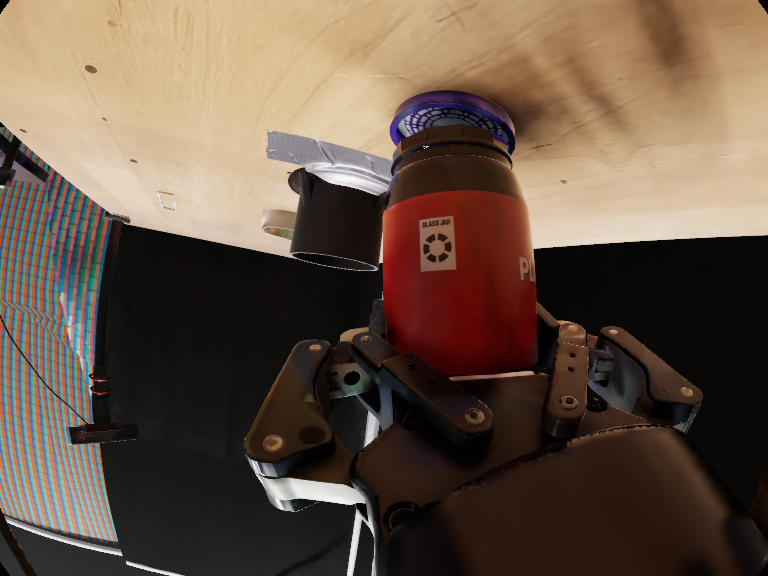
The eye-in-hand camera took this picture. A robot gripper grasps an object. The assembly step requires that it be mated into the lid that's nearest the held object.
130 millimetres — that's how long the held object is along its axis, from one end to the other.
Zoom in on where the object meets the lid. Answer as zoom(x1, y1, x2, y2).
zoom(220, 60, 630, 470)
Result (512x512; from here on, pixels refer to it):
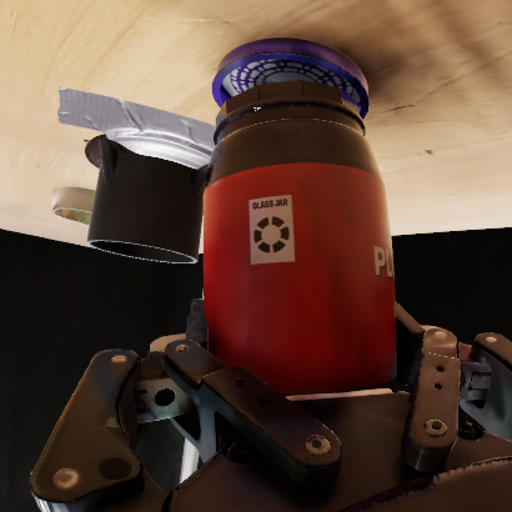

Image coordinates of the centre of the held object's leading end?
(287, 117)

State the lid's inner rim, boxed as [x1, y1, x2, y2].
[220, 59, 360, 133]

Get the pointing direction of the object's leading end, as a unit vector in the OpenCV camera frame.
[-0.02, -1.00, 0.09]

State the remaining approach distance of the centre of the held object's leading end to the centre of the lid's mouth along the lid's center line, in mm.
7.5 mm

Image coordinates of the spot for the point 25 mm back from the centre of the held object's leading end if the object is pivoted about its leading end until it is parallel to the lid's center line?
(281, 171)

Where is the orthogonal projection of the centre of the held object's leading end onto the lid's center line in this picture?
(288, 116)
